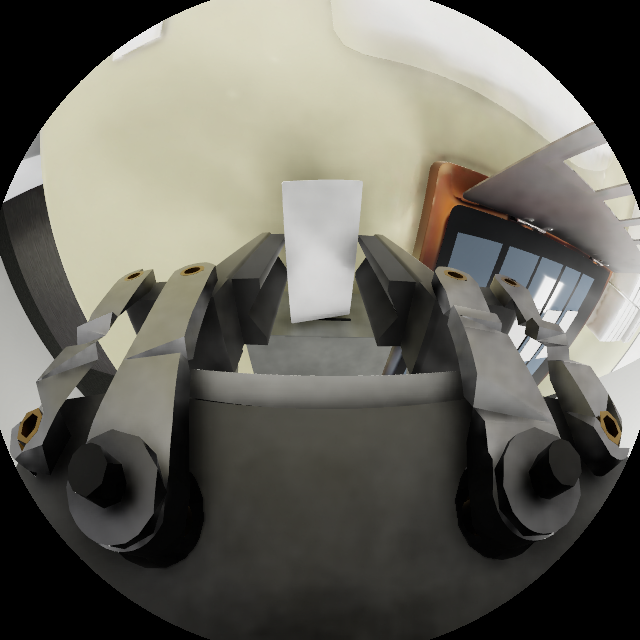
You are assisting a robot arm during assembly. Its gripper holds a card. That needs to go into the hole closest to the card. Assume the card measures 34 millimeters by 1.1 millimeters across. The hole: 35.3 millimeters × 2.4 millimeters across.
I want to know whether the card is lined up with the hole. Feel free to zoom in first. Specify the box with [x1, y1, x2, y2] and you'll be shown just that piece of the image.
[180, 140, 430, 390]
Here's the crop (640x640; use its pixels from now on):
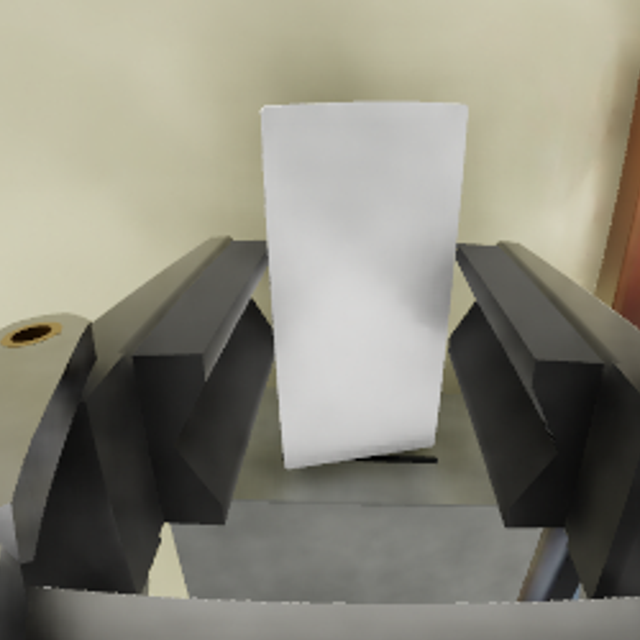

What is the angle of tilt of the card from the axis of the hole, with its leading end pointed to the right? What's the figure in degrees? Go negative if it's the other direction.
1

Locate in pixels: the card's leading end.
(360, 456)

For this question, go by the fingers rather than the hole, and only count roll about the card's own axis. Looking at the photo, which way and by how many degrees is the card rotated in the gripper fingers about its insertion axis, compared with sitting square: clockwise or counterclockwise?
counterclockwise, 14°

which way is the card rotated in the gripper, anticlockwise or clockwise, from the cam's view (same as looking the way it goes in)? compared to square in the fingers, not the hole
anticlockwise

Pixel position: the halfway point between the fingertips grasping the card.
(363, 296)

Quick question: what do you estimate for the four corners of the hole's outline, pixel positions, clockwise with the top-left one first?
(282, 452), (437, 457), (438, 463), (281, 459)

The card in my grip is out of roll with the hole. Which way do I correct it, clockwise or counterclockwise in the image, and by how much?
Clockwise, by 14°.

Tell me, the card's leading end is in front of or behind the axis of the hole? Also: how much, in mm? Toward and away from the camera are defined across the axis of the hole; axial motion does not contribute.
in front, 1.5 mm

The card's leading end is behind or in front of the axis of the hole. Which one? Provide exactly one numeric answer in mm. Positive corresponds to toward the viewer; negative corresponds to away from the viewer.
1.5

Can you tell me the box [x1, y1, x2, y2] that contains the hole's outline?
[281, 452, 438, 463]

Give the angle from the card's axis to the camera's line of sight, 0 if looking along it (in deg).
49°

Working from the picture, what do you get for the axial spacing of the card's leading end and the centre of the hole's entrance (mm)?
1.9 mm

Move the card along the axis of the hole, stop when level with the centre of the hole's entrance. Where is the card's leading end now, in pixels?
(360, 462)

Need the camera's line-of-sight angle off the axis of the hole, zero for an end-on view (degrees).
51°

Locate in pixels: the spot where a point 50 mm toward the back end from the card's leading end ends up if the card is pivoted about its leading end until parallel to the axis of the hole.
(373, 236)

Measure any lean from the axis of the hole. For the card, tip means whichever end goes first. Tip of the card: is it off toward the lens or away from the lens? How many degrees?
Away from the lens, 2°

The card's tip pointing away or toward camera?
away

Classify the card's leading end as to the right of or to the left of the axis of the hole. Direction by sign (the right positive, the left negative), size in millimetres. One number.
0.1

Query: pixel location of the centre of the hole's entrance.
(360, 458)

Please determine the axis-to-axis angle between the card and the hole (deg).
3°
